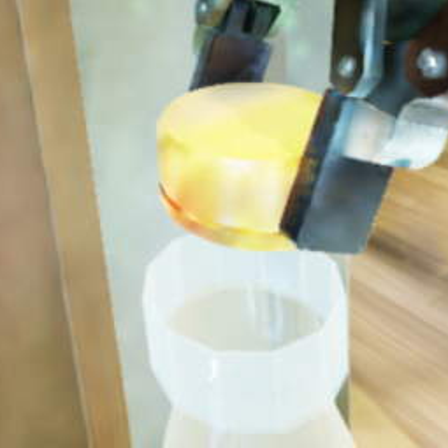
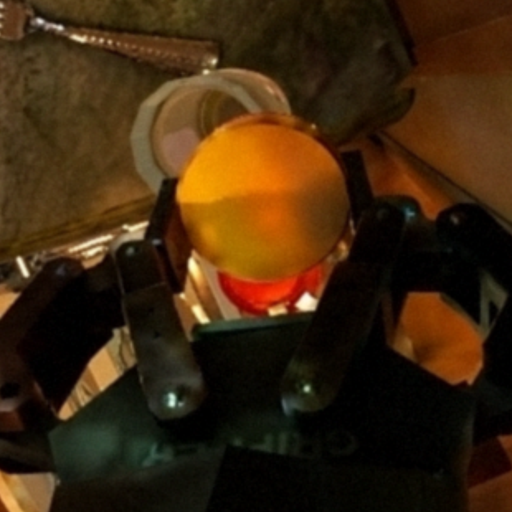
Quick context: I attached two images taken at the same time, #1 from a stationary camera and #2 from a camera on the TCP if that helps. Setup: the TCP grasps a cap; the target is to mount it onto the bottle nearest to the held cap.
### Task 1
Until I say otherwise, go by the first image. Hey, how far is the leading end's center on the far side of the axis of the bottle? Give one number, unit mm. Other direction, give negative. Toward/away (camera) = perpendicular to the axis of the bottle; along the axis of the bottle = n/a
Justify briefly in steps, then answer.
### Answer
Leading end at [255, 194], bottle at [240, 280]
Gap along the axis ≈ 6.1 mm
Pushed straight on, it lands at [256, 213]
Its miss has a component of 65.8 px farther from the camera
Scale that way ≈ 2.36 px/mm
Offset = 65.8 / 2.36 = 27.9 mm
Answer: +27.9

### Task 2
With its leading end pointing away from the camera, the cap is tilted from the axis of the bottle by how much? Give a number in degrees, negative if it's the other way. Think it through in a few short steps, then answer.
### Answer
If it were straight, the cap would be seen about 59° from end-on
It's seen about 60° from end-on
Its back end leans 60 - 59 = 1° farther from the camera, so its leading end points closer to the camera
Answer: -1

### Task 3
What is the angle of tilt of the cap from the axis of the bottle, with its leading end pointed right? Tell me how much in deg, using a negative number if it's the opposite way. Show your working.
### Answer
Leading end at [255, 194]
20 mm back along its center line: [253, 128]
If it were straight, that would be at [250, 129]
The difference has a component of 2.5 px right
At about 3.75 px/mm, that's 2.5 / 3.75 = 0.7 mm
Its back end leans asin(0.7 / 20) = 2° that way, so its leading end points left
Answer: -2
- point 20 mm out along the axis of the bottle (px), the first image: [234, 207]
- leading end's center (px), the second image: [266, 188]
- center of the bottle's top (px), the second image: [196, 143]
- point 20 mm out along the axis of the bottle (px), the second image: [185, 150]
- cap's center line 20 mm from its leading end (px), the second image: [262, 202]
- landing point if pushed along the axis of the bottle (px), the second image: [267, 185]
